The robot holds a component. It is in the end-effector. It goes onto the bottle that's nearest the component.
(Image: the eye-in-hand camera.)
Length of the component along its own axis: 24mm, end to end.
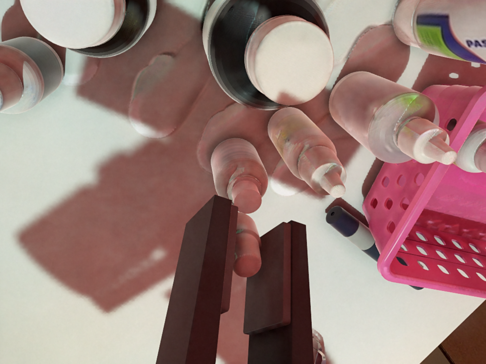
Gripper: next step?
Tilt the component's tail end 6 deg left and 4 deg farther from the camera, pivoting on its leading end. Shift the component 0.0101 m right and 0.0093 m farther from the camera. Then push it straight on.
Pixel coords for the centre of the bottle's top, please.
(247, 202)
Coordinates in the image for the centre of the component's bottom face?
(233, 232)
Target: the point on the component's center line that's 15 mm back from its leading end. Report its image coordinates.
(241, 252)
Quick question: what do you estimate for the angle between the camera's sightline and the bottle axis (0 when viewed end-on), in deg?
32
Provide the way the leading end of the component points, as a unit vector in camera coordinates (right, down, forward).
[-0.24, -0.37, 0.90]
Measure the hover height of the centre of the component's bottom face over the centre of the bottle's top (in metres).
0.0355
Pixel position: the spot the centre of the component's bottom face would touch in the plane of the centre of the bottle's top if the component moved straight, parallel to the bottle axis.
(224, 191)
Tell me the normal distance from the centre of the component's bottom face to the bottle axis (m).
0.0137
